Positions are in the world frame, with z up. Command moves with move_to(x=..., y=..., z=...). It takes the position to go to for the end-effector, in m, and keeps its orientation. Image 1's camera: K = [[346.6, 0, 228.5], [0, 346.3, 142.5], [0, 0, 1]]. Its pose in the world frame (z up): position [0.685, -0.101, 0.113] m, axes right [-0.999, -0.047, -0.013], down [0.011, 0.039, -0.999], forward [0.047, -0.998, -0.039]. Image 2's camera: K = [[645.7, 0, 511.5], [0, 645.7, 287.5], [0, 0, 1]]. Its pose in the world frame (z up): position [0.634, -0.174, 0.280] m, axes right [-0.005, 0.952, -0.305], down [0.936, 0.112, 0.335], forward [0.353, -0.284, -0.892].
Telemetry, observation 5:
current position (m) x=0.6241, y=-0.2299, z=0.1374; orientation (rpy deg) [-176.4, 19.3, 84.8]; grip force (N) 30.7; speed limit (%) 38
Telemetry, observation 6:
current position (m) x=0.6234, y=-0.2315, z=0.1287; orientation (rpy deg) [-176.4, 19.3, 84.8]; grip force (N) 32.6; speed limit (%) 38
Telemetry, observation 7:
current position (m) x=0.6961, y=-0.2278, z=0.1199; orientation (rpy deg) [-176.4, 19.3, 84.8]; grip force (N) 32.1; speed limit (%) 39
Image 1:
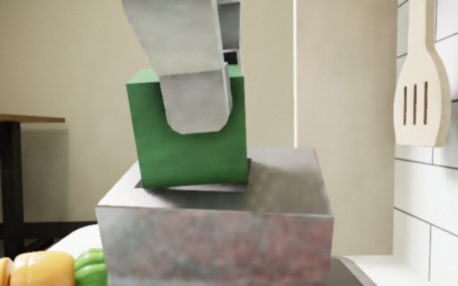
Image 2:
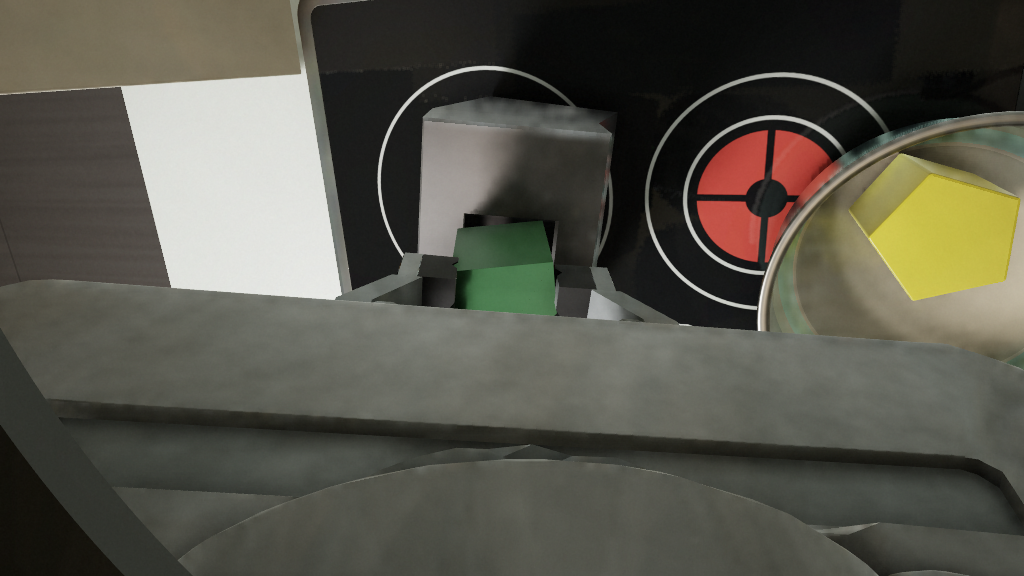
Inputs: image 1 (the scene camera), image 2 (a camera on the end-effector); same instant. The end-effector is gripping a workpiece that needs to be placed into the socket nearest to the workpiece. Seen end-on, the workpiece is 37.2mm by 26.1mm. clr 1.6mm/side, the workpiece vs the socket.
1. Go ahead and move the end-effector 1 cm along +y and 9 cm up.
move_to(x=0.6961, y=-0.2178, z=0.2099)
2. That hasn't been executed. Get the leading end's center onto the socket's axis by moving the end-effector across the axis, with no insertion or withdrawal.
move_to(x=0.6959, y=-0.2277, z=0.1199)
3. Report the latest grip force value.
32.1 N
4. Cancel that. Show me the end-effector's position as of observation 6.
x=0.6234, y=-0.2315, z=0.1287
